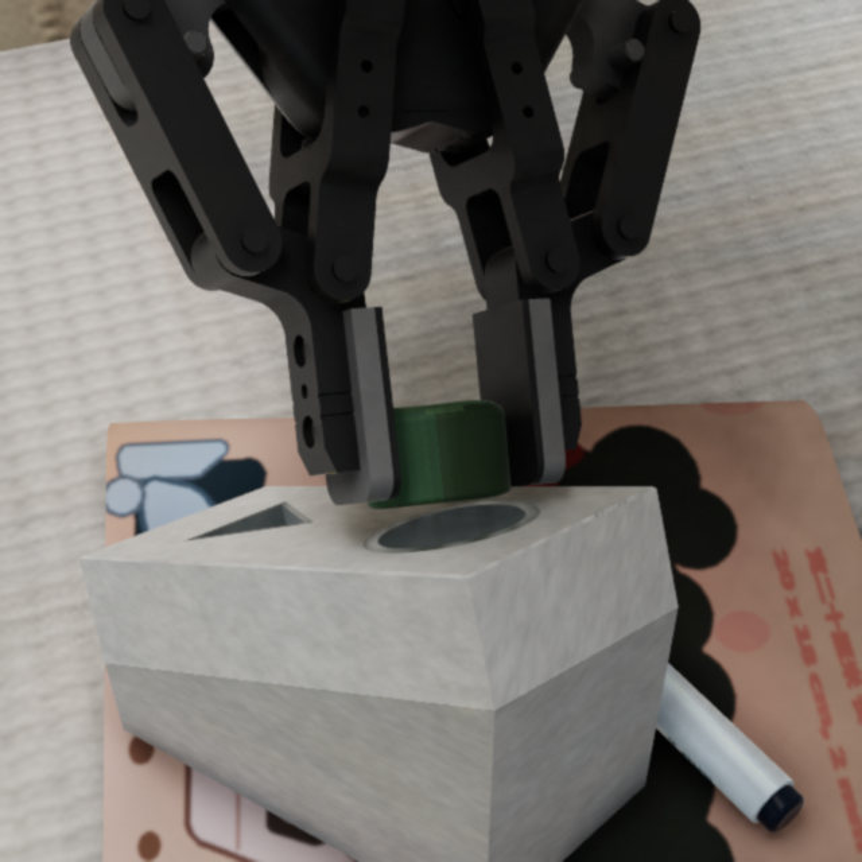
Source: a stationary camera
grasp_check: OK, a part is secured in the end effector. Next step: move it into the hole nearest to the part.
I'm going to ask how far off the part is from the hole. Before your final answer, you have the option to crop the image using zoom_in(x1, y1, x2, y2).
zoom_in(330, 350, 640, 660)
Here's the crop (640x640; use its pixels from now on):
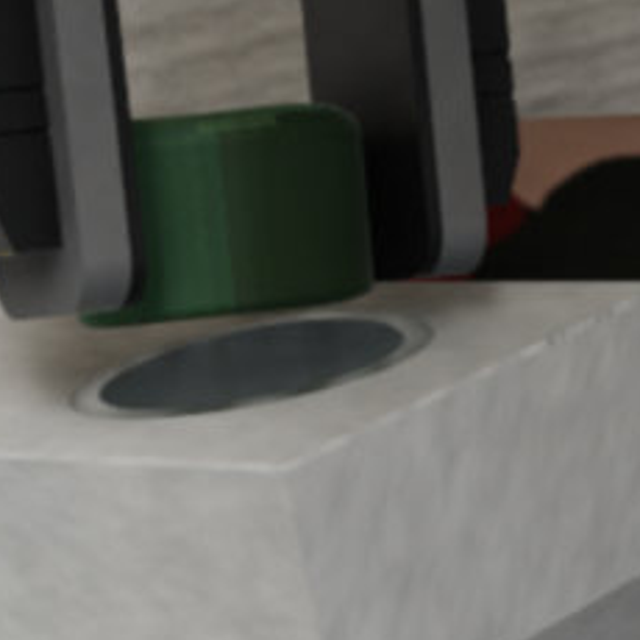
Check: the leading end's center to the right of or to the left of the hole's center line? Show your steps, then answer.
Leading end at (229, 314), hole at (253, 362)
Gap along the axis ≈ 5.1 mm
Pushed straight in, it lands at (239, 363)
Its miss has a component of 13.2 px to the left
Scale that way ≈ 10.02 px/mm
Offset = 13.2 / 10.02 = 1.3 mm
=> Left
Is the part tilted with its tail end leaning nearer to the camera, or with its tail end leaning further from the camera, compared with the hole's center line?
Further
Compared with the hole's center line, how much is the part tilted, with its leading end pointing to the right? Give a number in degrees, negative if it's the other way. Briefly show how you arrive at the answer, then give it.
Leading end at (229, 314)
20 mm back along its center line: (208, 114)
If it were straight, that would be at (189, 120)
The difference has a component of 19.4 px to the right
At about 10.07 px/mm, that's 19.4 / 10.07 = 1.9 mm
Its tail end leans asin(1.9 / 20) = 5° that way, so its leading end points to the left
=> -5
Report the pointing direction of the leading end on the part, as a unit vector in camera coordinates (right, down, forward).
[0.10, 0.99, -0.02]
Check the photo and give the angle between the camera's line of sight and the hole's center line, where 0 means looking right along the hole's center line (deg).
77
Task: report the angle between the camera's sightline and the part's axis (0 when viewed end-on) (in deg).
89
